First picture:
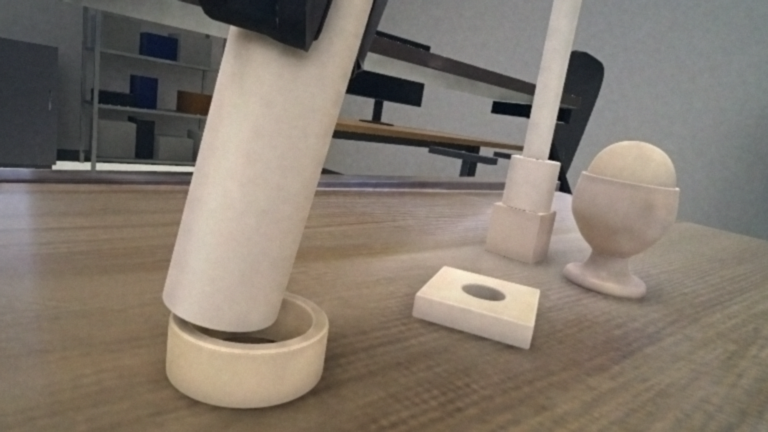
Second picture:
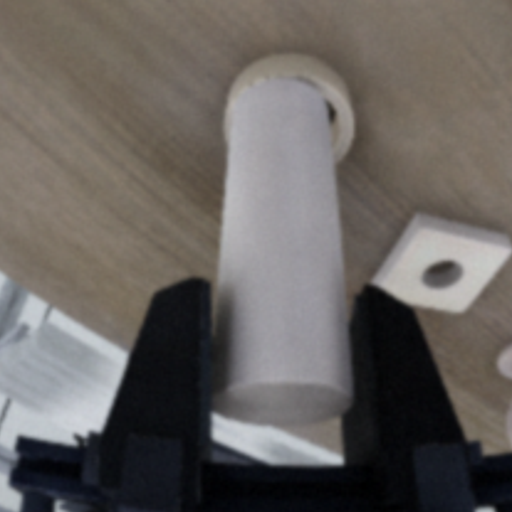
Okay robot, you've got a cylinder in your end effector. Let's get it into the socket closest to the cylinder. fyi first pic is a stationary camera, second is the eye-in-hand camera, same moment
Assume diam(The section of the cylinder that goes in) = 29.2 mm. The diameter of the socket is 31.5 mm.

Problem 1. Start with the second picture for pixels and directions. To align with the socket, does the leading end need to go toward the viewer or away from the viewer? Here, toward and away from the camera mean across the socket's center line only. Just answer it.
Away
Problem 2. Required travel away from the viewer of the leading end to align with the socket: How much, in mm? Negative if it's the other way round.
7.6
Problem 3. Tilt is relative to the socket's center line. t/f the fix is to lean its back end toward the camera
true
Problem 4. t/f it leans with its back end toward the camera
false
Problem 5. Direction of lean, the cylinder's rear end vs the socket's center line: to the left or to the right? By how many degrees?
1° right
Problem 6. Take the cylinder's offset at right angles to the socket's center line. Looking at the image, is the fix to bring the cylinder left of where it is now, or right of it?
The fix is to bring it right.
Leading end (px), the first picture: (221, 304)
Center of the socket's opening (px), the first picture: (252, 313)
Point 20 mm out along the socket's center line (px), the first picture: (260, 241)
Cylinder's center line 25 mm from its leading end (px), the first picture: (246, 214)
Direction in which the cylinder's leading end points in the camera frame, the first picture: [-0.31, 0.93, 0.18]
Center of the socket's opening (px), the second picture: (289, 132)
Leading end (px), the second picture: (280, 115)
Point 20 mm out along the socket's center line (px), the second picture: (289, 170)
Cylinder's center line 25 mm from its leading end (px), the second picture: (281, 176)
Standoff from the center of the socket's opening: 2.5 mm
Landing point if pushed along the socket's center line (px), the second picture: (280, 111)
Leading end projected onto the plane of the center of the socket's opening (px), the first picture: (221, 312)
